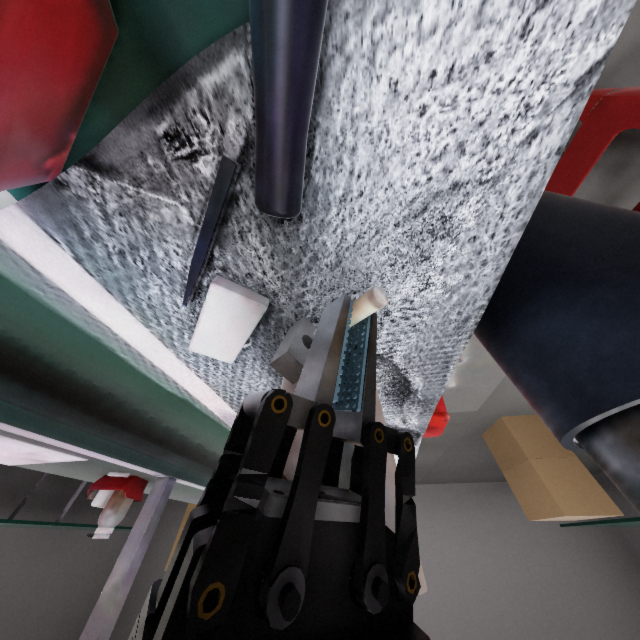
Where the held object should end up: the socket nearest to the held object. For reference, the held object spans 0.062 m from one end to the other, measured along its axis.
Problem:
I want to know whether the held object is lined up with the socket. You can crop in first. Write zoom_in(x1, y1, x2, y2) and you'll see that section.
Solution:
zoom_in(260, 290, 360, 390)
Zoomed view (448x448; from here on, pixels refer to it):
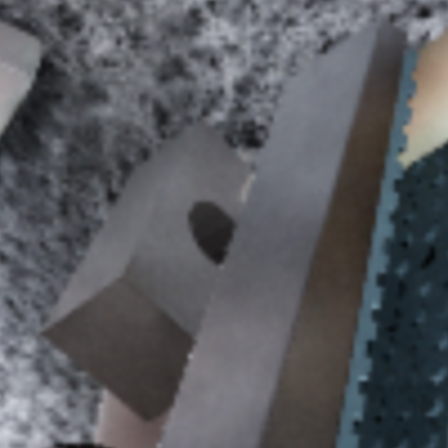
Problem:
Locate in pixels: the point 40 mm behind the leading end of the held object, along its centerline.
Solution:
[426, 101]
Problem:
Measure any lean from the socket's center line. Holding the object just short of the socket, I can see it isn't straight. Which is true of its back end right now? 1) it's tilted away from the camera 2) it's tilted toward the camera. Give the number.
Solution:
2
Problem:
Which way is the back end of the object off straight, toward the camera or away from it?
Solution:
Toward the camera, by 16°.
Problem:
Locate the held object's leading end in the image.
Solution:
[267, 209]
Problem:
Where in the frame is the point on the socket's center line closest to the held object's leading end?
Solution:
[270, 197]
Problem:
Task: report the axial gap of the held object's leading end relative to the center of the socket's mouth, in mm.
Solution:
14 mm
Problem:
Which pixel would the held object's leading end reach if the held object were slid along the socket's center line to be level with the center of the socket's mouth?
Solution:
[213, 246]
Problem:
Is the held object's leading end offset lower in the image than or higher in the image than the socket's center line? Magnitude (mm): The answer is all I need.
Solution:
lower, 1 mm
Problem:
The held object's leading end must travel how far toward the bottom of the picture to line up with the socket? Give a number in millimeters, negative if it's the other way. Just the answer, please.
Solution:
-1
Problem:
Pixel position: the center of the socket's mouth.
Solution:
[217, 234]
